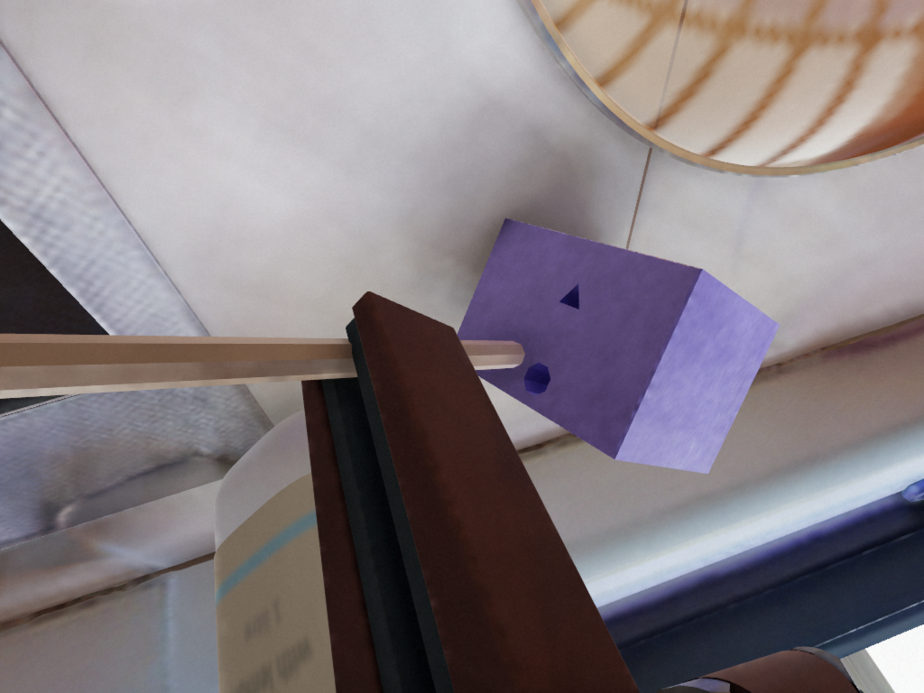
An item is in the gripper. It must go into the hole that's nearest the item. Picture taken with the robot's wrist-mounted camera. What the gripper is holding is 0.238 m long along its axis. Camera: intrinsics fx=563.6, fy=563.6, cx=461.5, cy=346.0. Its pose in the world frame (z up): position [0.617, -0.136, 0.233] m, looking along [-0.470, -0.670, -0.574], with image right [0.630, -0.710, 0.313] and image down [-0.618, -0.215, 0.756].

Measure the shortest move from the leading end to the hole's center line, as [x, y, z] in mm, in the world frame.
[-3.3, 0.0, 2.9]
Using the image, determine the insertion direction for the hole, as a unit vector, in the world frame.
[0.00, -1.00, 0.00]
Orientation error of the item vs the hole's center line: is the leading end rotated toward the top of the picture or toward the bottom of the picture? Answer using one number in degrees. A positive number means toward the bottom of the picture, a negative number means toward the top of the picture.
-9
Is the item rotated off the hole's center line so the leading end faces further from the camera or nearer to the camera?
Further
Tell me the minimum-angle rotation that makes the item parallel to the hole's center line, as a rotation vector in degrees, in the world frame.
[-19, 0, 4]
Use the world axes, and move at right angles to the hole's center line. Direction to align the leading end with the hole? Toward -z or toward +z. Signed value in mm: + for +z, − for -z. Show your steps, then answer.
Move toward the bottom of the picture ≈ 4.4 mm, along [-0.77, 0.00, 0.64]
Move further from the camera ≈ -0.1 mm, along [-0.64, 0.00, -0.77]
z: 4.4 × 0.64 + -0.1 × -0.77 = 2.9 mm
Answer: +2.9
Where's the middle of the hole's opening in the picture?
(536,379)
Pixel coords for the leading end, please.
(513,354)
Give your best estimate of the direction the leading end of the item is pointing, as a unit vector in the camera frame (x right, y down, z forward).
[0.53, 0.00, 0.85]
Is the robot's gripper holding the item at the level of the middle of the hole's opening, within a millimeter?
No
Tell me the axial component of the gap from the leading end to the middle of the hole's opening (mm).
11.6
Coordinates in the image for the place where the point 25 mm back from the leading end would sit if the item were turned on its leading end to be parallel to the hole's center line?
(440,331)
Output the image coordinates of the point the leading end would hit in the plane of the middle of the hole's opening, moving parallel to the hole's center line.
(541,363)
